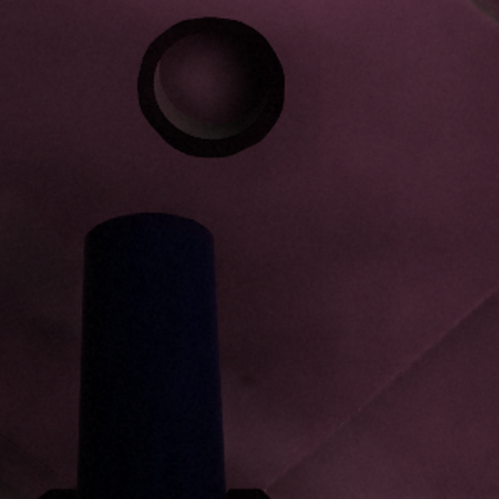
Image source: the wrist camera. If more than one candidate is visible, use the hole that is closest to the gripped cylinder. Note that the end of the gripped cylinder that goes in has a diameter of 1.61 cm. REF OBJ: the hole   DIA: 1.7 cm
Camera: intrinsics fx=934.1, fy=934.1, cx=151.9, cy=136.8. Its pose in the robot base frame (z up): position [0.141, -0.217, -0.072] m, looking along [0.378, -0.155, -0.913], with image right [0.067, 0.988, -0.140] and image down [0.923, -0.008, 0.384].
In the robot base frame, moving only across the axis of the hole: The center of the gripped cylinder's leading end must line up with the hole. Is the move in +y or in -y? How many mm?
+y, 5.5 mm
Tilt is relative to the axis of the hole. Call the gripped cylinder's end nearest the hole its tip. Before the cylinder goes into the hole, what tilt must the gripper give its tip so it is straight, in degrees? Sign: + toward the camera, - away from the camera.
-35°
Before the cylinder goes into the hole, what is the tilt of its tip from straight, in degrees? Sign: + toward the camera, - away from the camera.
+35°
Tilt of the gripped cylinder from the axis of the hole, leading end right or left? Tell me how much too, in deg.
Left, 15°
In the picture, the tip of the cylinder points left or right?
left
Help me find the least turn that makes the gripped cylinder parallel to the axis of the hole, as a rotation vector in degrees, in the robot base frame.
[5, -37, 0]
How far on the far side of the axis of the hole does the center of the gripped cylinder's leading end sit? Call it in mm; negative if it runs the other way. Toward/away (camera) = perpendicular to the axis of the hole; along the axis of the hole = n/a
10.4
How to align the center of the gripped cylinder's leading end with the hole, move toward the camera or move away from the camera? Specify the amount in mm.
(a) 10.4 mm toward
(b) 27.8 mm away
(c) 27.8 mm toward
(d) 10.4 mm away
a
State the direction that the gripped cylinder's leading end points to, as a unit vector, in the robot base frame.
[-0.60, -0.08, -0.79]
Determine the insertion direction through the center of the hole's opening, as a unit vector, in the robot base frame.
[0.00, 0.00, -1.00]
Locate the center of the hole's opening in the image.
(210, 88)
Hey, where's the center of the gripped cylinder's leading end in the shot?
(149, 239)
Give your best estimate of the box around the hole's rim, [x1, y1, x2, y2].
[152, 32, 268, 141]
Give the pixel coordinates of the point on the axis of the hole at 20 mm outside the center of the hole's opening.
(197, 140)
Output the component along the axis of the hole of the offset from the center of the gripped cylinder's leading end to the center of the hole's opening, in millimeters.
29.4 mm
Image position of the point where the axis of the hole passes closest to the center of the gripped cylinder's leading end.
(189, 171)
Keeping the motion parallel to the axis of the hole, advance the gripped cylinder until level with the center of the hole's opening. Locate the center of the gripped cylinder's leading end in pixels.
(177, 145)
